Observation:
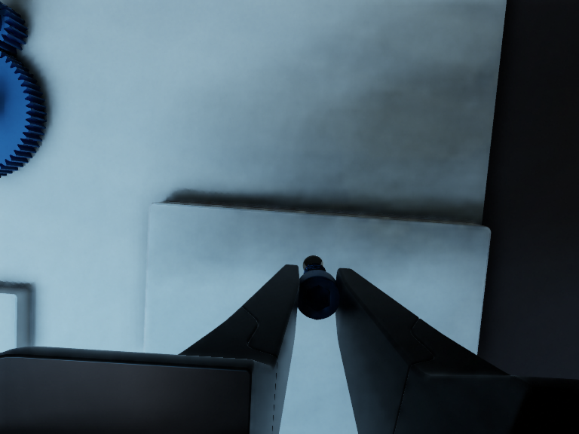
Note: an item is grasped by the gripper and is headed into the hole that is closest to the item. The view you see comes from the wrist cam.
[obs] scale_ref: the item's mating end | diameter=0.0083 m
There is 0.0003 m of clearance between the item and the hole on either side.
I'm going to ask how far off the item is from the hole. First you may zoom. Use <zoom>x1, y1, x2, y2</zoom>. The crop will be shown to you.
<zoom>270, 220, 370, 320</zoom>
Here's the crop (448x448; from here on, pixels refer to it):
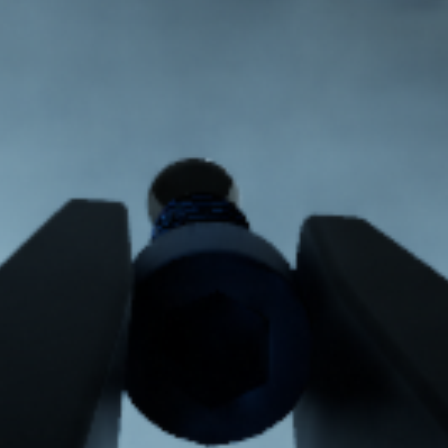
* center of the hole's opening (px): [194, 204]
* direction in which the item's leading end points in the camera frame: [0.04, -0.08, 1.00]
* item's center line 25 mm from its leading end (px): [212, 334]
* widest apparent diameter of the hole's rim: 92 px
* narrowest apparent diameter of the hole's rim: 89 px
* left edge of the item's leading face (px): [149, 240]

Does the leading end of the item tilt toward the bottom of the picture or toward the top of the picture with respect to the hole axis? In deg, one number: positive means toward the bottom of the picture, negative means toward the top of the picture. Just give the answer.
-1
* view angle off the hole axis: 12°
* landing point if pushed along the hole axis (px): [193, 178]
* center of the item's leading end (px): [201, 240]

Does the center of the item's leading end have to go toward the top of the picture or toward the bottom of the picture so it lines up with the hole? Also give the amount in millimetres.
down, 2.6 mm

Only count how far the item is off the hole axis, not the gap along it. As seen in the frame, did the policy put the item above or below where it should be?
Above

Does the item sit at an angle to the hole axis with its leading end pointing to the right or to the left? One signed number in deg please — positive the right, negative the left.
0
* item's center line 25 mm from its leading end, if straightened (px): [212, 329]
